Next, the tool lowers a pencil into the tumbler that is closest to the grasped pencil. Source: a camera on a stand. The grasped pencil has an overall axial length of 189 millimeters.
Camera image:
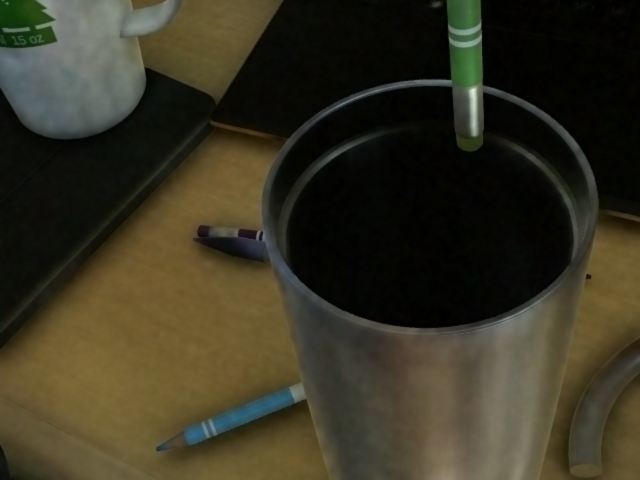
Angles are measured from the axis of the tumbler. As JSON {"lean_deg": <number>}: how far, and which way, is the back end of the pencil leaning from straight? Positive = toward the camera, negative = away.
{"lean_deg": -7}

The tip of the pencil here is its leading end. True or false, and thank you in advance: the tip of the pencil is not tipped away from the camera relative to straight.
True

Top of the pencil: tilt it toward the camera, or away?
Toward

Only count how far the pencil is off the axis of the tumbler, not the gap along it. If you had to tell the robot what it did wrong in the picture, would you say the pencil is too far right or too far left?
I'd say it's too far right.

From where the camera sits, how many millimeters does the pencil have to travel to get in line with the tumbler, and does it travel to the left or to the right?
10.2 mm, to the left

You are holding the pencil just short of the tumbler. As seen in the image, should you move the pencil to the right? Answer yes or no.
No

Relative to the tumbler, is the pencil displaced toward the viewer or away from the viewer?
Away from the viewer

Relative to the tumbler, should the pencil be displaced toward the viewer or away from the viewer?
Toward the viewer

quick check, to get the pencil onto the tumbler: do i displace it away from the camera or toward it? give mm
toward the camera, 9.4 mm

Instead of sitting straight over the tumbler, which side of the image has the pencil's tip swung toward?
Right

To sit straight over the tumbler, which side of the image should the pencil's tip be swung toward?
Left
